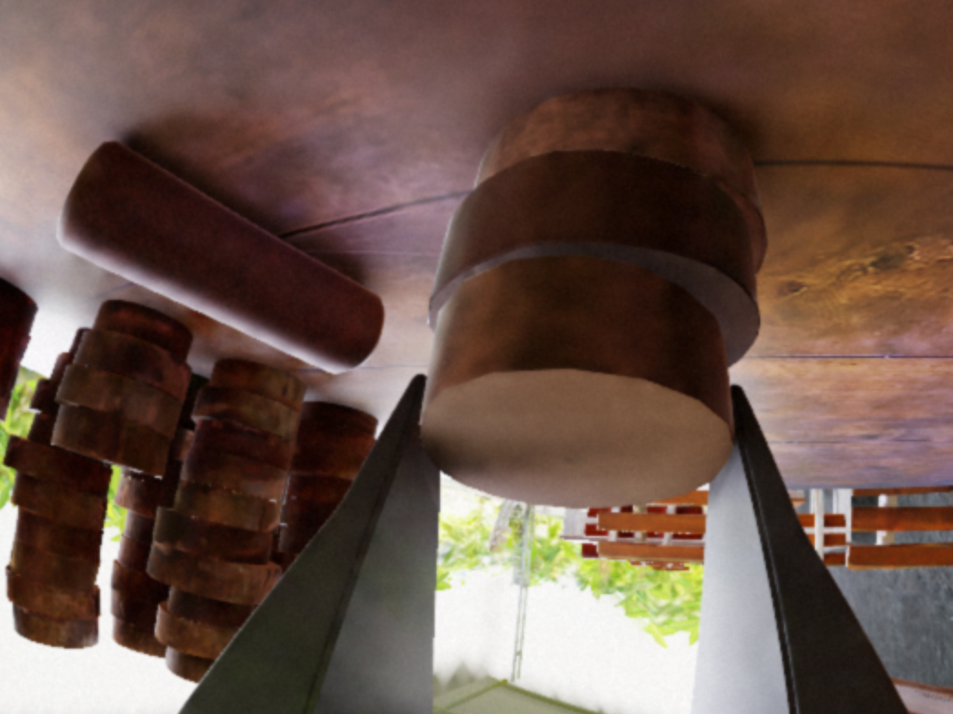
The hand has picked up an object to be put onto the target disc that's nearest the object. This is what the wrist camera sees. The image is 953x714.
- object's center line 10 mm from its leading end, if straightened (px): (572, 416)
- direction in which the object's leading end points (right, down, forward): [0.08, -0.87, 0.48]
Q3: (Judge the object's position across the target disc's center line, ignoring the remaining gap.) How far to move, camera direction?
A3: 6.0 mm away from the camera.
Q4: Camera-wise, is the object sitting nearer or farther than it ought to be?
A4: nearer
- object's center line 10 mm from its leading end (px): (574, 412)
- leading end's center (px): (577, 362)
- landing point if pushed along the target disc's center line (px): (580, 327)
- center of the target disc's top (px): (598, 341)
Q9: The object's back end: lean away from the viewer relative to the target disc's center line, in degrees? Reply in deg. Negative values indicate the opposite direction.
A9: -10
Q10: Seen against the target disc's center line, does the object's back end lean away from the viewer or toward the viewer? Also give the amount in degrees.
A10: toward, 10 degrees
